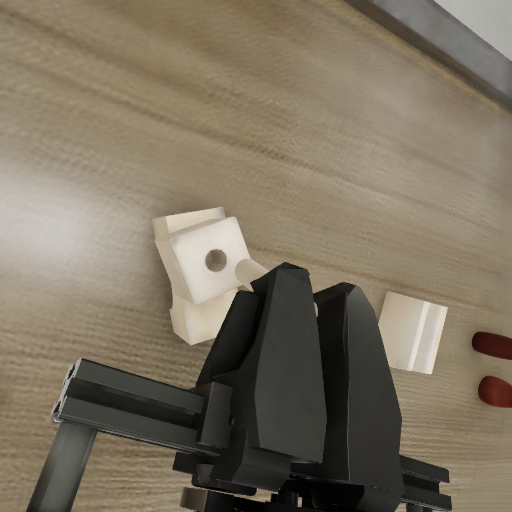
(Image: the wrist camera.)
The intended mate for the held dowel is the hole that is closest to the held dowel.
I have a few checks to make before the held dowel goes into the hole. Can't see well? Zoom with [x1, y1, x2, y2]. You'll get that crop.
[190, 230, 290, 330]
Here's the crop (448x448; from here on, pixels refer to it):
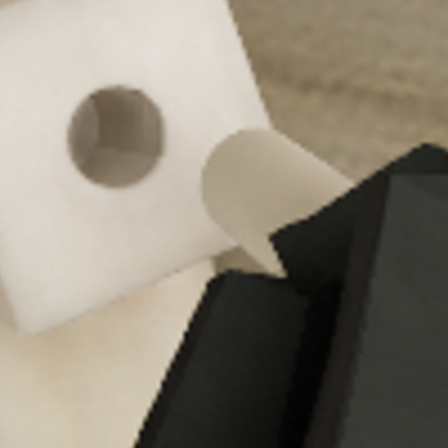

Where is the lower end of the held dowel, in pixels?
(251, 180)

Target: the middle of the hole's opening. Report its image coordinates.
(118, 137)

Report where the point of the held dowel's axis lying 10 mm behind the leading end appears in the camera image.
(291, 212)

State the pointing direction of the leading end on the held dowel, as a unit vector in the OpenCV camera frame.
[-0.34, -0.22, 0.91]

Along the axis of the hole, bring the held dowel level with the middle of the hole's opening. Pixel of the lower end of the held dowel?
(160, 164)

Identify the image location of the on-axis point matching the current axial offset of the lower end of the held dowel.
(205, 150)

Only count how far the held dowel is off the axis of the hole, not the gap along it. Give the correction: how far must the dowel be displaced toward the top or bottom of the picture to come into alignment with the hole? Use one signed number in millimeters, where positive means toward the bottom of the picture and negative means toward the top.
-2 mm

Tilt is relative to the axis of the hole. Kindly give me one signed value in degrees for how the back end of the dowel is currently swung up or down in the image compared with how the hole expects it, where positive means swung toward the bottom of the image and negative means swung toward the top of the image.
+11°

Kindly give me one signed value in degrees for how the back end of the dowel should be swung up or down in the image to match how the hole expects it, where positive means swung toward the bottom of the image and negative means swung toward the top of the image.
-11°

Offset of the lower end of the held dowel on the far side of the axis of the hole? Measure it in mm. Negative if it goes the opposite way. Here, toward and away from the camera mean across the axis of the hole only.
5

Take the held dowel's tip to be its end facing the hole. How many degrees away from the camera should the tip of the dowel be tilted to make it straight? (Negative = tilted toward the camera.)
-4°

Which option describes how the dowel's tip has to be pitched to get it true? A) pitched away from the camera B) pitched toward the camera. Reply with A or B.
B

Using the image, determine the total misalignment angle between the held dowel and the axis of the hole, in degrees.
12
